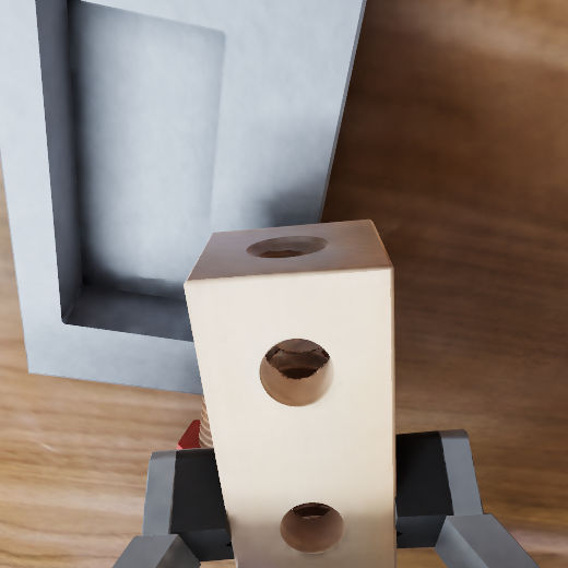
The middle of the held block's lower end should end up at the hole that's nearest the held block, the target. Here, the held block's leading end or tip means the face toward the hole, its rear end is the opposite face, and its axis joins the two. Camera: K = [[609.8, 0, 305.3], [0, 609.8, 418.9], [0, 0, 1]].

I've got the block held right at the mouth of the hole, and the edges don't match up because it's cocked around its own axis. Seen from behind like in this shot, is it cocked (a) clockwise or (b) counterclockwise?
b
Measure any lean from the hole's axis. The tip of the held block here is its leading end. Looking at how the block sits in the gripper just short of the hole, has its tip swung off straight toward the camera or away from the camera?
Its tip has swung 10° away from the camera.
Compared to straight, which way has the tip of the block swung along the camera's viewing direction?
Away from the camera
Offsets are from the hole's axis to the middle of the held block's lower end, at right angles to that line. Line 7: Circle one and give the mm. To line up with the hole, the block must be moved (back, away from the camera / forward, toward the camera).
Forward, toward the camera, 22.4 mm
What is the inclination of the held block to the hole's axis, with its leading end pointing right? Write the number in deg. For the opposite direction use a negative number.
4
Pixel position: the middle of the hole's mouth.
(131,199)
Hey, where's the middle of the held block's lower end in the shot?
(305,376)
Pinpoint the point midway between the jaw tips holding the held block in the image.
(309,447)
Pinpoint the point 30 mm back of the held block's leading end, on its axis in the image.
(305,456)
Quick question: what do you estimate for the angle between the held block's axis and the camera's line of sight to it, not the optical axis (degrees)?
26°
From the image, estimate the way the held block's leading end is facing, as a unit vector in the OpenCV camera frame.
[0.00, -0.50, 0.87]
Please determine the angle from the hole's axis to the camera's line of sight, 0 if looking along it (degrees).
24°
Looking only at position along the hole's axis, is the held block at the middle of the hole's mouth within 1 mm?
no
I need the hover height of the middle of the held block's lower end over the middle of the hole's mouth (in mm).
16.5 mm
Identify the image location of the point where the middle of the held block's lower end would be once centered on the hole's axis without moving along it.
(113,235)
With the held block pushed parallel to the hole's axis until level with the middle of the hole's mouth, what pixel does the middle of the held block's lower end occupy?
(303,332)
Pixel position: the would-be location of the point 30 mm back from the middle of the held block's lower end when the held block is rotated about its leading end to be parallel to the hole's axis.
(309,482)
